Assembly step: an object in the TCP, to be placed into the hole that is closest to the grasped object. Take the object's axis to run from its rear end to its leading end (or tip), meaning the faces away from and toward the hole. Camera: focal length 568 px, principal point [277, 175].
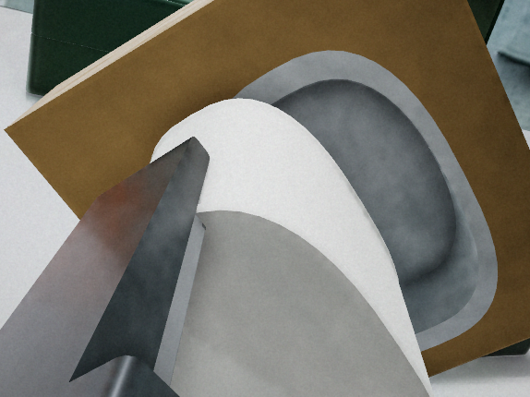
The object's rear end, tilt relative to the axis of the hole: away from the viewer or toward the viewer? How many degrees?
0 deg
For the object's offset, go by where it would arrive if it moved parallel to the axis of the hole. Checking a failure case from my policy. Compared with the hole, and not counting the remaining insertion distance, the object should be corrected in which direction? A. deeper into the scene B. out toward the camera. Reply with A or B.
A
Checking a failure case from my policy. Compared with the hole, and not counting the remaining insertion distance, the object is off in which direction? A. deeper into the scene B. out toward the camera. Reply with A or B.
B
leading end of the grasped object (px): [282, 241]
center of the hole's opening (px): [363, 224]
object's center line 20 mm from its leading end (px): [283, 299]
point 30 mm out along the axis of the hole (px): [381, 303]
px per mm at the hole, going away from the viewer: 3.5
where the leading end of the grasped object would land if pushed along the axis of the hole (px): [282, 211]
